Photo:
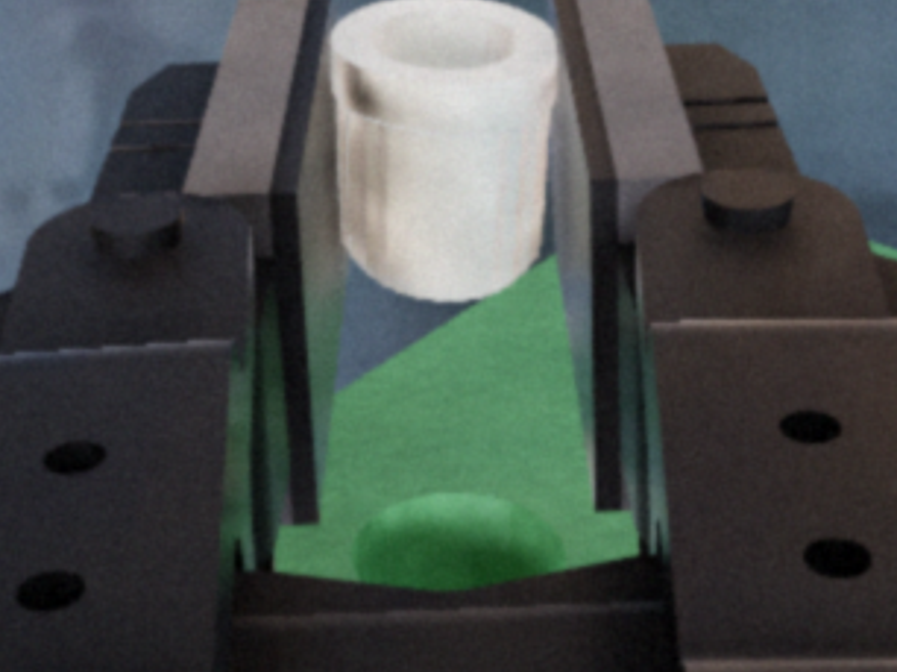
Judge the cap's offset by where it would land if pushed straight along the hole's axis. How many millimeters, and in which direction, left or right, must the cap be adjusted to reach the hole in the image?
1.7 mm, right

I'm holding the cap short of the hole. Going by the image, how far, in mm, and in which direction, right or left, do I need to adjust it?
1.7 mm, right

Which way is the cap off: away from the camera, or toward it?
away
